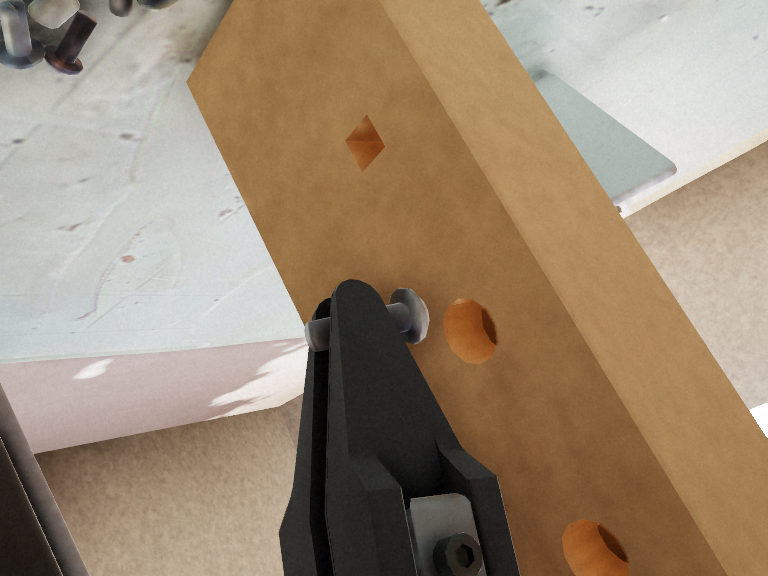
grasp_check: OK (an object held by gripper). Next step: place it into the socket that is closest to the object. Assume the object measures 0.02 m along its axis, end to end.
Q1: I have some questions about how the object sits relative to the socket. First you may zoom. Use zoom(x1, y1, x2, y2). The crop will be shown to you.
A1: zoom(290, 140, 550, 400)
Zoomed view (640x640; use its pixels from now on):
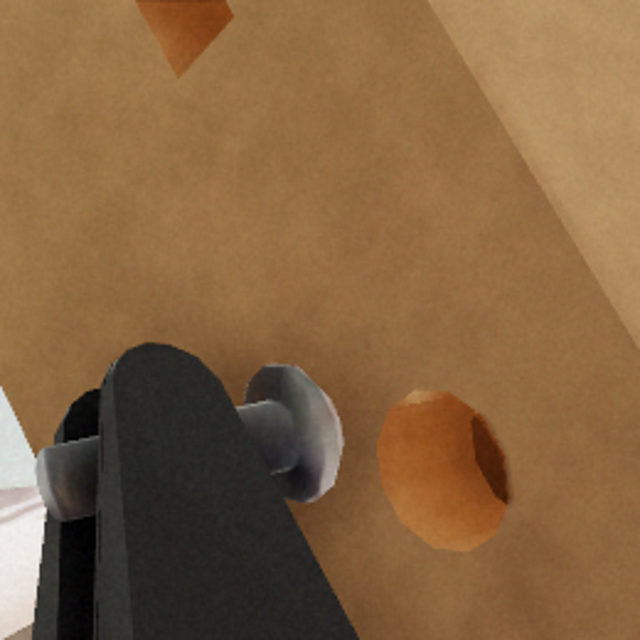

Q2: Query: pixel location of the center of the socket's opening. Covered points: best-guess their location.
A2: (441, 470)

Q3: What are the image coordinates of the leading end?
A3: (314, 427)

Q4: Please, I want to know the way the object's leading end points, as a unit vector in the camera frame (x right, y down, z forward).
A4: [0.82, -0.16, 0.55]

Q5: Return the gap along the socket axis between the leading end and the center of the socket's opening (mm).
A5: 12.5 mm

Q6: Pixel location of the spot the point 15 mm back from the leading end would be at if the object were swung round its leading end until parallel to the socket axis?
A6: (155, 462)

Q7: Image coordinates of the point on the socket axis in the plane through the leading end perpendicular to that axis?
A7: (328, 500)

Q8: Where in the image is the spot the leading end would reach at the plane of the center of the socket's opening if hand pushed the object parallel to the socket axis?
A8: (427, 402)

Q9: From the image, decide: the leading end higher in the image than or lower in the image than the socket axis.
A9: higher

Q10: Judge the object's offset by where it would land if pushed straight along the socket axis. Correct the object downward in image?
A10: Yes

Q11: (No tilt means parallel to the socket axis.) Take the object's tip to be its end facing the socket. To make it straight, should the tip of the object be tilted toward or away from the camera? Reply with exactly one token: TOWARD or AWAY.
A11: AWAY
